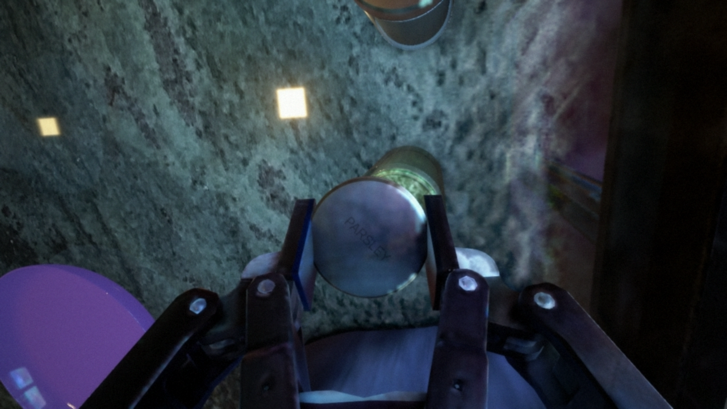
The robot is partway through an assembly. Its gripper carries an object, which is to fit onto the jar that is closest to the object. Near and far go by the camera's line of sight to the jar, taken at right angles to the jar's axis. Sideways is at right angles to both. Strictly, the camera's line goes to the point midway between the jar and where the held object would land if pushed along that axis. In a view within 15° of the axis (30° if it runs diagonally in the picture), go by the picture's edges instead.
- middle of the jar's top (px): (394, 216)
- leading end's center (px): (369, 232)
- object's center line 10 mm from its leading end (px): (368, 237)
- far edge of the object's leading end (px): (348, 283)
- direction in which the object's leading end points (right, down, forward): [0.05, -0.11, 0.99]
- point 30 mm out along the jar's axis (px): (385, 243)
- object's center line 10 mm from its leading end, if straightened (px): (364, 242)
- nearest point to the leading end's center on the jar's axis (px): (390, 227)
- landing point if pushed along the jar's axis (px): (374, 222)

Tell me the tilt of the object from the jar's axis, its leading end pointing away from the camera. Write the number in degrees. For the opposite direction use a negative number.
+12

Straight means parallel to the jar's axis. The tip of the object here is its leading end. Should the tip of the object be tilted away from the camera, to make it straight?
No

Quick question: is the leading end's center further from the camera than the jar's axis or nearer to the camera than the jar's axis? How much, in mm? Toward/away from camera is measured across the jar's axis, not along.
5.8 mm further
